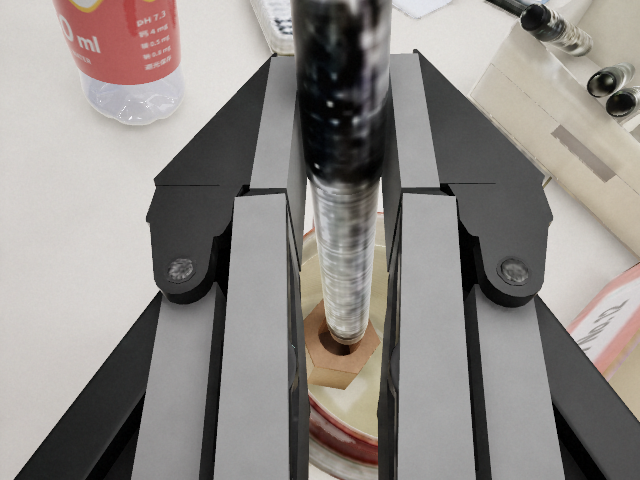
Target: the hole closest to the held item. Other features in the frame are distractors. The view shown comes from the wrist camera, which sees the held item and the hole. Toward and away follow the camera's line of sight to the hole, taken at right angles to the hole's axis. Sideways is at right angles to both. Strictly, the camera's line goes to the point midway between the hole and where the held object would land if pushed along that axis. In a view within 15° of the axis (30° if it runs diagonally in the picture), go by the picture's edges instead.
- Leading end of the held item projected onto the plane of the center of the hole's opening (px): [346, 330]

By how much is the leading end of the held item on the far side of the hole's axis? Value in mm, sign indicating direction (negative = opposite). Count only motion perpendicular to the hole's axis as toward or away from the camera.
3.0

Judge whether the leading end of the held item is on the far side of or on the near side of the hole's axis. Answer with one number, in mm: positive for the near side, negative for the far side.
-3.0
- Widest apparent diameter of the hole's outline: 45 px
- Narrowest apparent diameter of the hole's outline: 41 px
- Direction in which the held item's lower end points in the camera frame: [0.06, 0.56, 0.83]
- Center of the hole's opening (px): [340, 333]
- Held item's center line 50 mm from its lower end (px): [346, 273]
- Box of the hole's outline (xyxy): [318, 313, 361, 355]
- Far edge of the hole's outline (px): [350, 316]
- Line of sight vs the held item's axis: 22°
